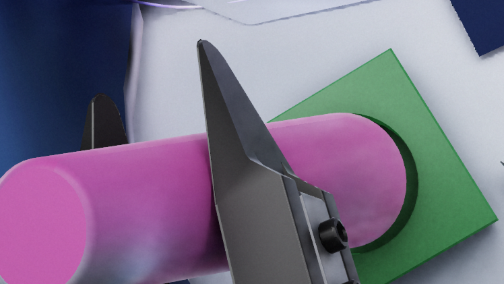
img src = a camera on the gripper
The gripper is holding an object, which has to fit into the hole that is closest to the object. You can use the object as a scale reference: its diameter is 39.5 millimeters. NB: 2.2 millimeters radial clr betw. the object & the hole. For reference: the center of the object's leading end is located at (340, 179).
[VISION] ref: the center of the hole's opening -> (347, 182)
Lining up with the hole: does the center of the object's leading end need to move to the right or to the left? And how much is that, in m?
0.000 m
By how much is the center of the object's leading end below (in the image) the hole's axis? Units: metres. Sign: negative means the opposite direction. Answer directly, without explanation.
0.000
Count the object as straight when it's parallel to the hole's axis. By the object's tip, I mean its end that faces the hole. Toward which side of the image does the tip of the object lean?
Right
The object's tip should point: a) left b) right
a
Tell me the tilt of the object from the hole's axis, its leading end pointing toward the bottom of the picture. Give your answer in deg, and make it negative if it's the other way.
-7
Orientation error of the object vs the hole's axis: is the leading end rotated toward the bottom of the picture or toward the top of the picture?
up
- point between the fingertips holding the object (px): (153, 68)
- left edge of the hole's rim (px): (280, 183)
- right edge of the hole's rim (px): (418, 181)
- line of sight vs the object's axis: 18°
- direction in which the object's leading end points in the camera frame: [0.36, 0.11, 0.93]
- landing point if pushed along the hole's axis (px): (347, 182)
